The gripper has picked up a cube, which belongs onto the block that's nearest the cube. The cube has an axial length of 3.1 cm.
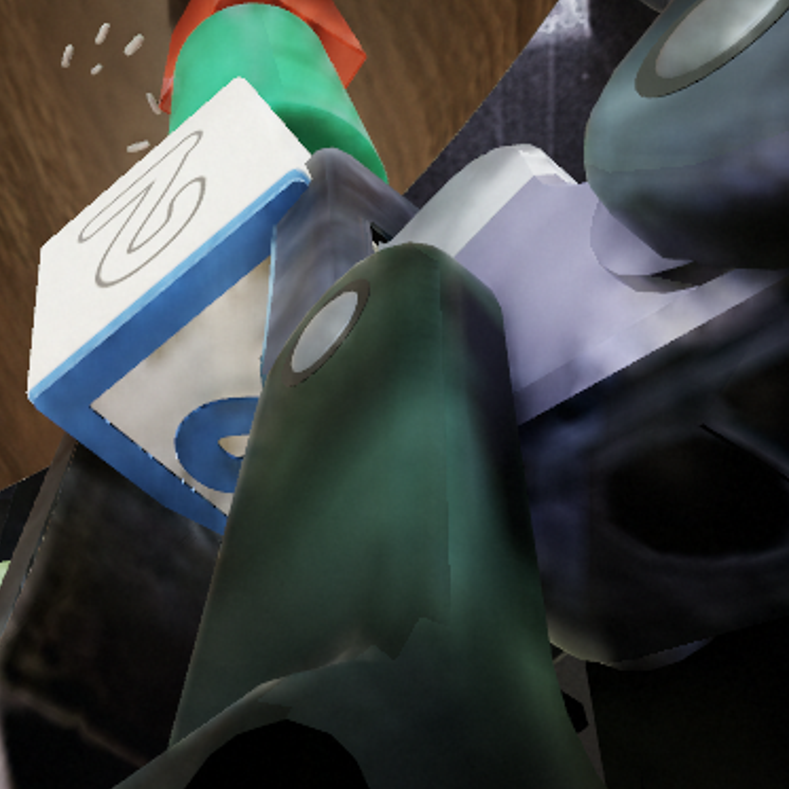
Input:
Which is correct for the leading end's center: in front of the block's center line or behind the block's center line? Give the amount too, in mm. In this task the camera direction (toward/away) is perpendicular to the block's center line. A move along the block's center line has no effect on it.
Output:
Behind, 1.5 mm

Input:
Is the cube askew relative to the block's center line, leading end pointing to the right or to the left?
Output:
Left

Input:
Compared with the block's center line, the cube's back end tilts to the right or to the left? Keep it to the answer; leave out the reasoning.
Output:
Right

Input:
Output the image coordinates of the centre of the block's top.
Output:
(277, 217)

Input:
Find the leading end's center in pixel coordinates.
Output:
(223, 250)

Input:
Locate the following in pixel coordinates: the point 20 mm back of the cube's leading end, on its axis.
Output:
(251, 334)

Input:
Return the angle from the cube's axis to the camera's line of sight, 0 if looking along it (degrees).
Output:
26°

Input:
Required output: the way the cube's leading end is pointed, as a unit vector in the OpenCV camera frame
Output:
[-0.20, -0.44, 0.88]

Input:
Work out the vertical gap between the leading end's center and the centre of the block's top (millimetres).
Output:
4.9 mm

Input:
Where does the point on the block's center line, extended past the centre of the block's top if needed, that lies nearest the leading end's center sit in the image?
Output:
(280, 234)

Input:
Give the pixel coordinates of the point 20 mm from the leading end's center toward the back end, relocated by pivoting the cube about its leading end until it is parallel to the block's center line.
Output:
(226, 338)

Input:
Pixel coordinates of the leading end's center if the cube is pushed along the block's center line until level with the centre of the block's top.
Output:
(223, 232)
